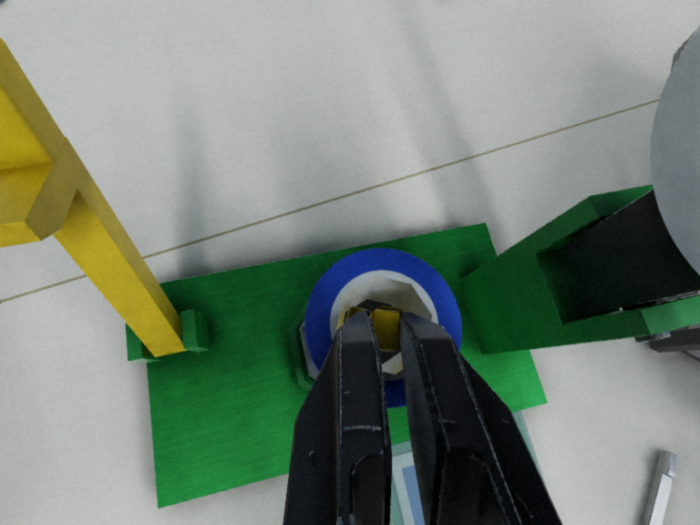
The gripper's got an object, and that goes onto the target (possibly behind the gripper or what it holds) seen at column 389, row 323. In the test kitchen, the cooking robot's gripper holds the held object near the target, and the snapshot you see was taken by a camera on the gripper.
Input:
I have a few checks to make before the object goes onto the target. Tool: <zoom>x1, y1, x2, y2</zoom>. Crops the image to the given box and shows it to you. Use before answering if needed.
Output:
<zoom>330, 270, 440, 380</zoom>
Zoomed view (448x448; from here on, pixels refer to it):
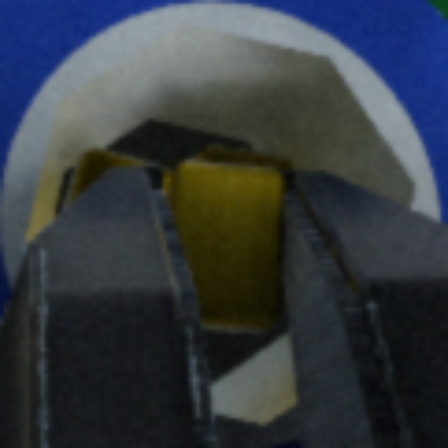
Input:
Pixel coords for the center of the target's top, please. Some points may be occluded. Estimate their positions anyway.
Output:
(243, 216)
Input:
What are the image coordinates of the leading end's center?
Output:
(217, 252)
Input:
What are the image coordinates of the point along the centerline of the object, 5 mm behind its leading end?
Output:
(222, 247)
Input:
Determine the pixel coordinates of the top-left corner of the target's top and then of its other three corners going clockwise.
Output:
(200, 139), (299, 154), (287, 294), (184, 279)
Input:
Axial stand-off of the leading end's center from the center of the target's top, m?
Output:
Can't tell exactly from nearly end-on: roughly 0.002 to 0.015 m. A look from the side would settle it.
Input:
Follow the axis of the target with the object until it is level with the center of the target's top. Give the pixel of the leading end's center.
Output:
(197, 265)
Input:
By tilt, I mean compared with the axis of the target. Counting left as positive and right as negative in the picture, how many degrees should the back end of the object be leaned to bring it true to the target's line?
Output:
-6°
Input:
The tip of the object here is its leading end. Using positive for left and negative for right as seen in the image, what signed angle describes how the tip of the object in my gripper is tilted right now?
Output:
-6°
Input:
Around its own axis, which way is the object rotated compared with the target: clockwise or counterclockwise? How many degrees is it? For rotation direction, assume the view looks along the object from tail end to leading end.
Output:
counterclockwise, 3 degrees
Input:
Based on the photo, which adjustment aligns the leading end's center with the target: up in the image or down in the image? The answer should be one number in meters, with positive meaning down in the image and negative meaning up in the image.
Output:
-0.004
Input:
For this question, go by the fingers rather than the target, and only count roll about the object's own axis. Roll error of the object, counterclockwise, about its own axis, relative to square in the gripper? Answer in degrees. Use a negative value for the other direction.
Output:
-6
